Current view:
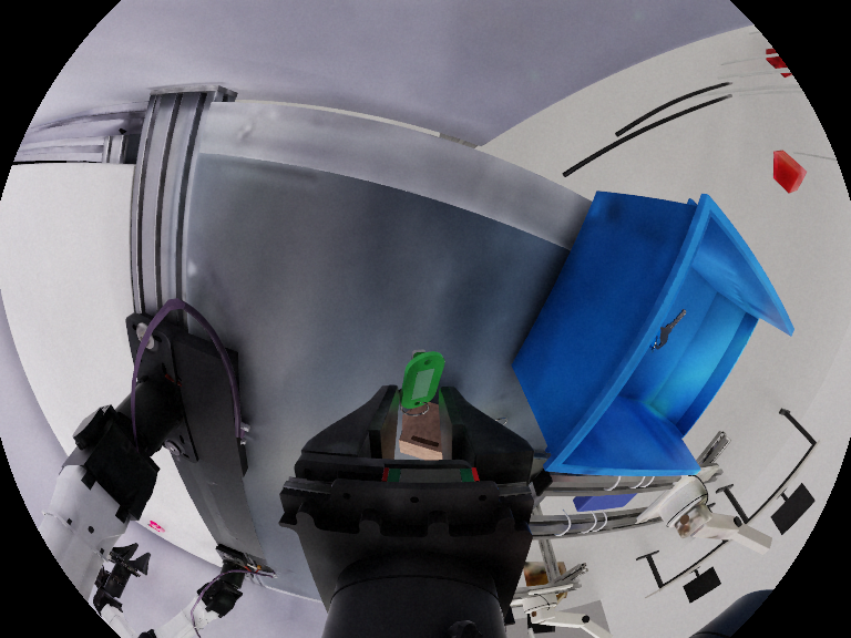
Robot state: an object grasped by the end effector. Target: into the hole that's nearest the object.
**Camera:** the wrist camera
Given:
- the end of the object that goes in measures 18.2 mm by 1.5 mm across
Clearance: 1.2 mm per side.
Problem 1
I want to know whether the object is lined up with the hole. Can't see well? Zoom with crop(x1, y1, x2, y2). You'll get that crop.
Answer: crop(340, 340, 470, 470)
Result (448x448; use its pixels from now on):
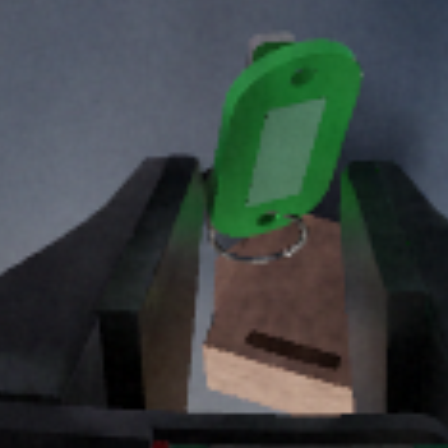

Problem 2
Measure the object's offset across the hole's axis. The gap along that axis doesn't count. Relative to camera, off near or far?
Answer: Far

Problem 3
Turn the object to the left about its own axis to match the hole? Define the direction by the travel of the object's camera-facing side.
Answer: Yes

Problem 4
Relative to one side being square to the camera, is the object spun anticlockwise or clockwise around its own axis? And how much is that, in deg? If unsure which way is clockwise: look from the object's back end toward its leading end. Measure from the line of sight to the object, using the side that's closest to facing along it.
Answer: 13.5° anticlockwise
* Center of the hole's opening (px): [292, 350]
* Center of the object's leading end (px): [252, 261]
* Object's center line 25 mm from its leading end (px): [269, 188]
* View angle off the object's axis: 30.8°
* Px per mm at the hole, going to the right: 4.8
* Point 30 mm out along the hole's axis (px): [294, 286]
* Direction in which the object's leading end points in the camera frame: [-0.14, 0.74, 0.65]
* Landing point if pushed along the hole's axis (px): [255, 331]
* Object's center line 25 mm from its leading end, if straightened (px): [250, 190]
